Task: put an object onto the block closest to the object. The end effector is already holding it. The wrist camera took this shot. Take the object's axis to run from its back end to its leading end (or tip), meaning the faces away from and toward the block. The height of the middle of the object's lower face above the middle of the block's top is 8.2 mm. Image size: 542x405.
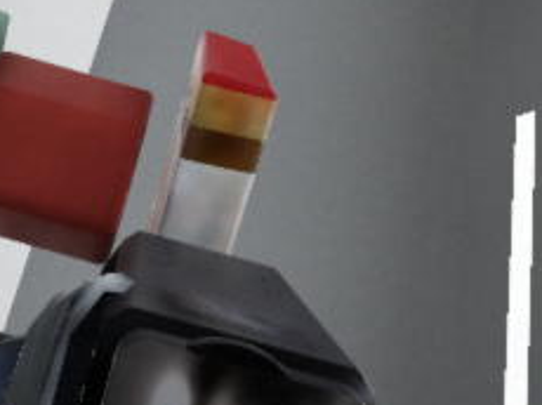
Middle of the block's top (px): (132, 175)
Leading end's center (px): (162, 185)
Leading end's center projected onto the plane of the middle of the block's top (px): (131, 176)
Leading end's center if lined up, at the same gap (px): (163, 184)

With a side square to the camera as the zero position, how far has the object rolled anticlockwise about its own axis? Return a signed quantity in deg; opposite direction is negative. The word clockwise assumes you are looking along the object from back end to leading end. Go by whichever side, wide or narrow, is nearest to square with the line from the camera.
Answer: 26.0

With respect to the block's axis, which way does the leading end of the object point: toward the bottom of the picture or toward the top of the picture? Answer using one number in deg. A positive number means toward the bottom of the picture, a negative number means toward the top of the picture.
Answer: 0.5
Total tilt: 0.9°
